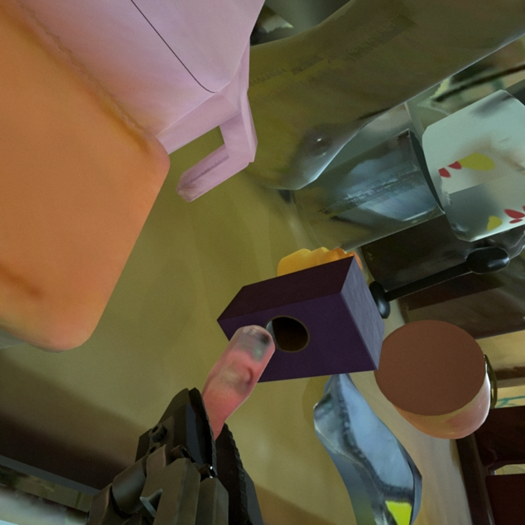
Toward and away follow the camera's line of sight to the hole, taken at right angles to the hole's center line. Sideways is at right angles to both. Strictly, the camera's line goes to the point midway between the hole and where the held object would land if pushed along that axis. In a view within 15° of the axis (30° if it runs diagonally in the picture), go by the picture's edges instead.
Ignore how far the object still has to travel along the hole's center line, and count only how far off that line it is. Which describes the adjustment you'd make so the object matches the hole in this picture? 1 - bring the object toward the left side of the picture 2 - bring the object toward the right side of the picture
2
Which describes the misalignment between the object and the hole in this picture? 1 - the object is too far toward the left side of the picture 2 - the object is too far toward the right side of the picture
1
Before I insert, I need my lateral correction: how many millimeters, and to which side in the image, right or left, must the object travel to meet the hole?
13.1 mm, right
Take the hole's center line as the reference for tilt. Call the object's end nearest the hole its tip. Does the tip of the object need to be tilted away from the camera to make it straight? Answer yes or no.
yes
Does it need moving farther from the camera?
Yes.
